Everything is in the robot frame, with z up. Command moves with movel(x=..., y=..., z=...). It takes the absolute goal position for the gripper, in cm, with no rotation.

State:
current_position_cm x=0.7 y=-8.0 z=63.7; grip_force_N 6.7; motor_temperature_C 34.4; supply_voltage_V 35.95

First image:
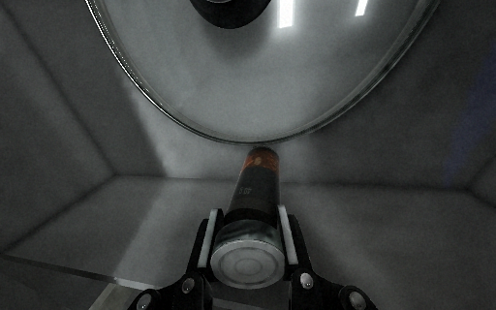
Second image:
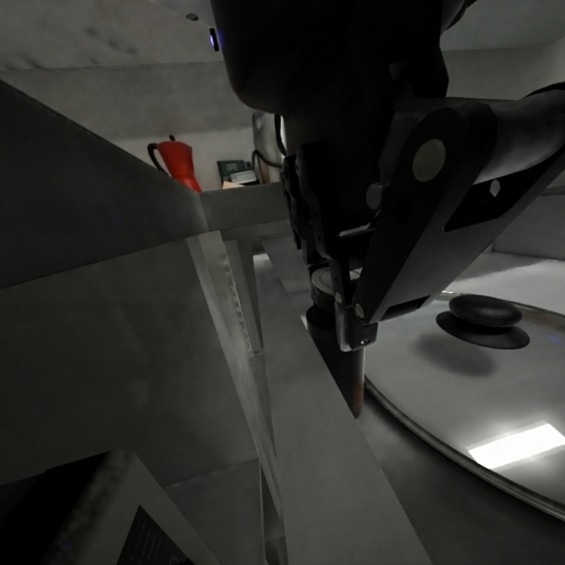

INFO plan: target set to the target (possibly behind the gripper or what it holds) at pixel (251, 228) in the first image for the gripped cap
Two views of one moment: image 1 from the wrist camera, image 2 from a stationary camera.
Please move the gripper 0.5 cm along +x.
movel(x=1.2, y=-8.0, z=63.7)
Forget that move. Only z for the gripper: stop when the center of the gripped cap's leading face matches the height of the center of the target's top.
movel(x=0.7, y=-8.0, z=62.3)
